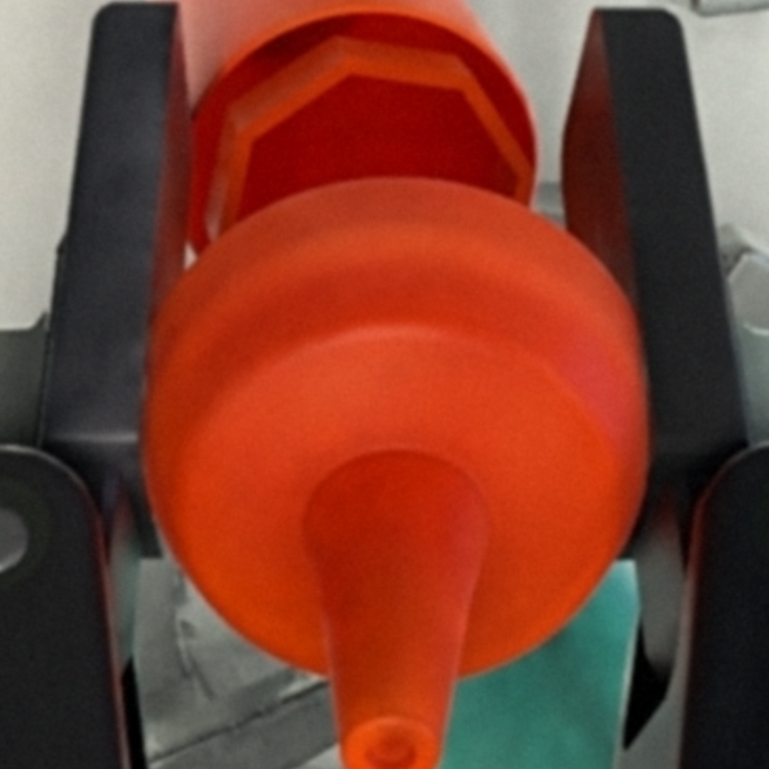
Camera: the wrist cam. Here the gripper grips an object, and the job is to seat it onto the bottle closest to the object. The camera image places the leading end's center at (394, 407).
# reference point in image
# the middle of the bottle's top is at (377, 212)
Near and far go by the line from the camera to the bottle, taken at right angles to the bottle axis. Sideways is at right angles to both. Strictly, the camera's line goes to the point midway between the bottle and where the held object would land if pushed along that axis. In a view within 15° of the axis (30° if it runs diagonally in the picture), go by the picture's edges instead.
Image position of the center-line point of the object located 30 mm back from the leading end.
(413, 712)
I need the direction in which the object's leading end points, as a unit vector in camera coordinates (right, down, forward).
[-0.02, -0.42, 0.91]
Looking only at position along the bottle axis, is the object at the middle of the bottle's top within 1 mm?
No
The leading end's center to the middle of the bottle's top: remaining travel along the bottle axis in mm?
32.9 mm
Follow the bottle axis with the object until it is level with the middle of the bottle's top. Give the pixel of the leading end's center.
(313, 220)
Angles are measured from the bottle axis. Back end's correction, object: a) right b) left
a
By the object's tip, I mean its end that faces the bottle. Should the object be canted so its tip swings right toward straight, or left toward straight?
Left
